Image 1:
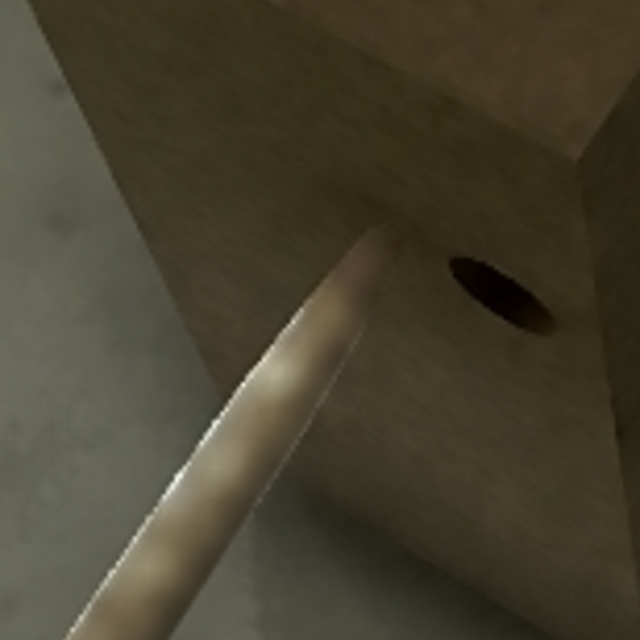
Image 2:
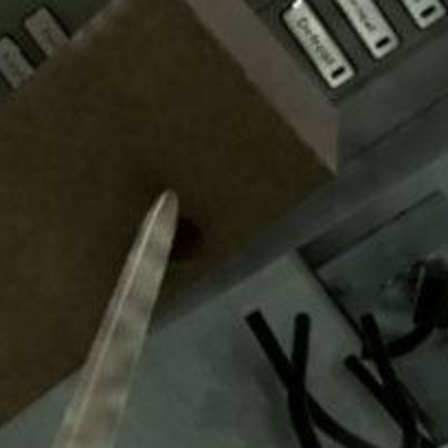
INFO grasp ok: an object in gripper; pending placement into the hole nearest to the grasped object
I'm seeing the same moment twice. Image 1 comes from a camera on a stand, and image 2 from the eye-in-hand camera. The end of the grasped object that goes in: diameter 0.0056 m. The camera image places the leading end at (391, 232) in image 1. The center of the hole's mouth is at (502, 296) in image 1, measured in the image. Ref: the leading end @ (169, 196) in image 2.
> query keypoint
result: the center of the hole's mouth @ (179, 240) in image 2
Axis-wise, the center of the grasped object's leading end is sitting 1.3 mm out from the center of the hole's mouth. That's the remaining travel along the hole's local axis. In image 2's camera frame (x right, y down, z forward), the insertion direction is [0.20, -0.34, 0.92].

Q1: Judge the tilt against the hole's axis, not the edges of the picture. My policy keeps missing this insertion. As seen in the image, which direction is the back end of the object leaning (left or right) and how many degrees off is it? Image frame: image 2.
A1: Right, 2 degrees
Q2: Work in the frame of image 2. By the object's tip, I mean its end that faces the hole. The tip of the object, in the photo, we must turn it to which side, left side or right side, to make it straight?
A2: right
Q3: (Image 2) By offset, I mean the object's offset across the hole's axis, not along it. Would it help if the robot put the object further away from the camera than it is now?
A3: Yes
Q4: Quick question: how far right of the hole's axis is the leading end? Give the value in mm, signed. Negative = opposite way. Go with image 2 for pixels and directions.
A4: -4.4
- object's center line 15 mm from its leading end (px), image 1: (267, 416)
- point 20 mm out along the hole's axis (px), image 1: (334, 539)
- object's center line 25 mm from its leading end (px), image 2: (151, 249)
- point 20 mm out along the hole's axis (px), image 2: (162, 283)
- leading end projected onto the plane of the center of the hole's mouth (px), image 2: (170, 193)
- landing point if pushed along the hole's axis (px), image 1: (402, 216)
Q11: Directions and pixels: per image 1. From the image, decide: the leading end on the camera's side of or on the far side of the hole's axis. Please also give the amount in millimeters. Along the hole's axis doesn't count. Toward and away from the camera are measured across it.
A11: 1.9 mm to the camera's side
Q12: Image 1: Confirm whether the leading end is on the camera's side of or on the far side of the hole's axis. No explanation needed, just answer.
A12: camera's side
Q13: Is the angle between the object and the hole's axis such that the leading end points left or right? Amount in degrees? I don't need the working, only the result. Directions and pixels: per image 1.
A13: 1 degree left
